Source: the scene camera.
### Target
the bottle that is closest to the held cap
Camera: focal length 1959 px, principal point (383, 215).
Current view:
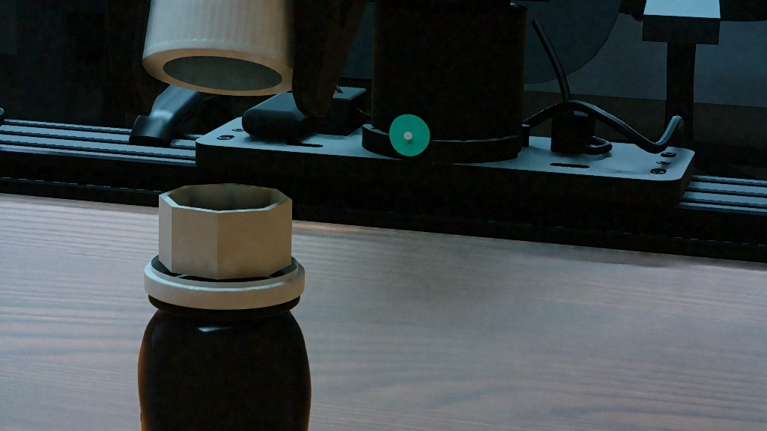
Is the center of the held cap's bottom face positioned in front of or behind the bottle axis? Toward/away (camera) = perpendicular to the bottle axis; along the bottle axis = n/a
Behind
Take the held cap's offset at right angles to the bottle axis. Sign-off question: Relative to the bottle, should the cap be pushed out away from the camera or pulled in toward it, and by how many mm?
In toward the camera, 5 mm
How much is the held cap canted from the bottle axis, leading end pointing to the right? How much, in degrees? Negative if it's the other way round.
-5
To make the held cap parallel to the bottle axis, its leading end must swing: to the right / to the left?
Right
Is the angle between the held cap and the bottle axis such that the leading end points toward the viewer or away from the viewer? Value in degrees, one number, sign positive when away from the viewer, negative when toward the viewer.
-25
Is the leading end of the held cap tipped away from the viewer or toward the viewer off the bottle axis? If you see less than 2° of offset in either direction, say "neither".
Toward
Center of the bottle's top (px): (225, 197)
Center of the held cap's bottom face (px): (222, 73)
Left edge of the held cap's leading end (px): (141, 66)
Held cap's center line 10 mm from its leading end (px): (227, 21)
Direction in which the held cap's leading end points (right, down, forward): [-0.08, 0.97, -0.21]
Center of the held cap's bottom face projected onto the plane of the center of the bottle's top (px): (221, 191)
